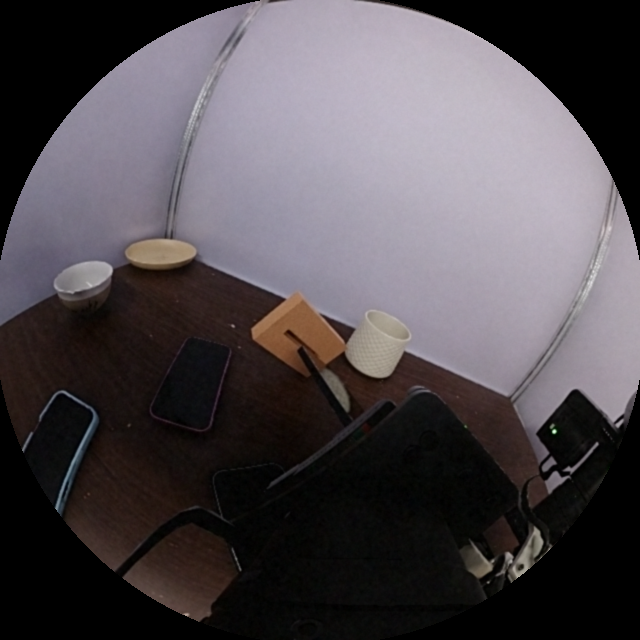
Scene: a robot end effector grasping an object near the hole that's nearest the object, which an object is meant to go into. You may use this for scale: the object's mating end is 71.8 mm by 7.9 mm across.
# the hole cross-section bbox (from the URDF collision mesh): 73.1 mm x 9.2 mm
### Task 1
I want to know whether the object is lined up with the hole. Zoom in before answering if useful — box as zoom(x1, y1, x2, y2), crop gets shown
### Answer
zoom(230, 270, 420, 460)
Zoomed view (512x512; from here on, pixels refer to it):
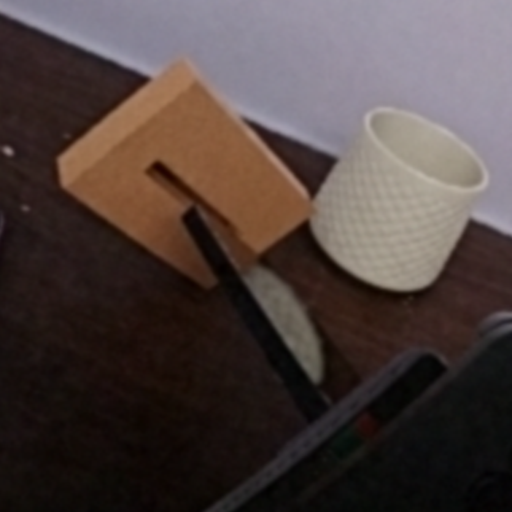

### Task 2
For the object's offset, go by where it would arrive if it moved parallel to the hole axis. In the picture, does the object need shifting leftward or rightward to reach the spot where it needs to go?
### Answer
It needs shifting leftward.

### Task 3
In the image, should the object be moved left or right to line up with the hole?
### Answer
Left

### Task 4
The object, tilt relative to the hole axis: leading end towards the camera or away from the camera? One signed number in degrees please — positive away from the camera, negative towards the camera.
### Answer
6.1

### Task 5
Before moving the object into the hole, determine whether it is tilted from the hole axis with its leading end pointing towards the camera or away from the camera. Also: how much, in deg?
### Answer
away, 6.1°

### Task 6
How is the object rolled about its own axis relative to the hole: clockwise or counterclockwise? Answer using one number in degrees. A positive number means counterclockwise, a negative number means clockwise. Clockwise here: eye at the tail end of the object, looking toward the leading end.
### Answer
1.6

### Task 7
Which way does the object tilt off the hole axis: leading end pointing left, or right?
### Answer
left

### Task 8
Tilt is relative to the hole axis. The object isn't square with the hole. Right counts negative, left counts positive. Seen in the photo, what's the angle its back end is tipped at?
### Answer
-6.5°
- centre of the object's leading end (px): (229, 240)
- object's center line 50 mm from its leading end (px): (280, 314)
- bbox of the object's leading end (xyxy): [182, 201, 270, 273]
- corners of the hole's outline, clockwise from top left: (142, 171), (158, 159), (245, 234), (231, 244)
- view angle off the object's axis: 44.0°
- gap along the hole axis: 28.5 mm
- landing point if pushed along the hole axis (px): (210, 199)
